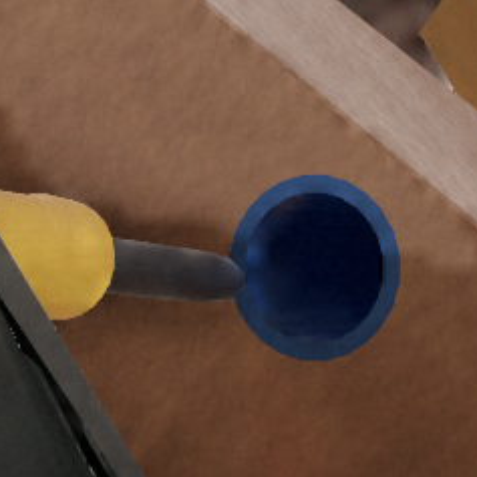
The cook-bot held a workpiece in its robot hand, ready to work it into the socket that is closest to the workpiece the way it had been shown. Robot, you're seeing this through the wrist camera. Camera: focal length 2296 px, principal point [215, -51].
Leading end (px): [242, 281]
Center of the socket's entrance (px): [313, 267]
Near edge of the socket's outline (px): [383, 267]
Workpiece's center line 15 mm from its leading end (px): [119, 266]
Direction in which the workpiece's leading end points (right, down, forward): [0.44, 0.18, 0.88]
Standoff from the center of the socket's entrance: 5 mm
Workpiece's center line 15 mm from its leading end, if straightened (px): [125, 281]
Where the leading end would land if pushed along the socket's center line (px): [274, 282]

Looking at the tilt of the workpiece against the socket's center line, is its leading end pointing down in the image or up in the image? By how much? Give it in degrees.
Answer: 3.0° down

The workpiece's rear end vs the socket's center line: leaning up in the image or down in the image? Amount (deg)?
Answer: 3.0° up

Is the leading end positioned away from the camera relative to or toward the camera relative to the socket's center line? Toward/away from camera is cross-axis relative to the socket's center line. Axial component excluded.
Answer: Away

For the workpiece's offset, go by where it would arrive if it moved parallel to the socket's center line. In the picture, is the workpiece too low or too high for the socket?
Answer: It's too low in the picture.

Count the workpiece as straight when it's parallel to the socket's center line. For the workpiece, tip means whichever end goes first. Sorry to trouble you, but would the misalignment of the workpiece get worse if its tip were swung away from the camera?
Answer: No

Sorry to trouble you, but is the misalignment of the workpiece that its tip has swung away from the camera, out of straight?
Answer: No
